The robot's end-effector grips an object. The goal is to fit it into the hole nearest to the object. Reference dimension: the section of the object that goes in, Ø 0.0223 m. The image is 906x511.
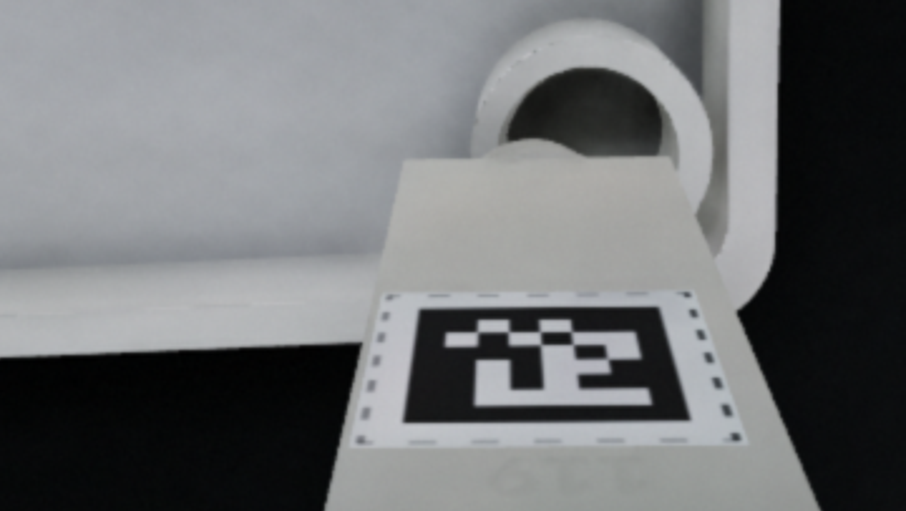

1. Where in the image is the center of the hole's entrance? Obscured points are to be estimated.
(587, 158)
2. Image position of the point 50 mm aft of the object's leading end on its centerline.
(543, 373)
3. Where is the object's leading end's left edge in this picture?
(456, 209)
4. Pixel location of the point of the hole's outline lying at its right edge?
(678, 158)
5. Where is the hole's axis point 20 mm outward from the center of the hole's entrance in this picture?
(595, 190)
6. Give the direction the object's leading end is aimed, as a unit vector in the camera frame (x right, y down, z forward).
[0.01, -0.40, 0.91]
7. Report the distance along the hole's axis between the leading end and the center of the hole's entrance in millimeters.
Unclear when looking along the axis: roughly 0 to 9 mm. A look from the side would help.
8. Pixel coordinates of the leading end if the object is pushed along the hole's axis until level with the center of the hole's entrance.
(531, 205)
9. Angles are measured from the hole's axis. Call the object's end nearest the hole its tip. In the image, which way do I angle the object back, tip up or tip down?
Tip down
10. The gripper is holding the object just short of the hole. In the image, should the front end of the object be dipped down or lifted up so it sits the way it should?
down
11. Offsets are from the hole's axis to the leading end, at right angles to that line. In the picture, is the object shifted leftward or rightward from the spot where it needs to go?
It's shifted leftward.
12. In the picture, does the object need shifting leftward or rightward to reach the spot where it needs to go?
It needs shifting rightward.
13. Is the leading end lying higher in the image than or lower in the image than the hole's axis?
Lower
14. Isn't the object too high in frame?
No
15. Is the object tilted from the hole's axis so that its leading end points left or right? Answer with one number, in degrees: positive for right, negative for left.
-1
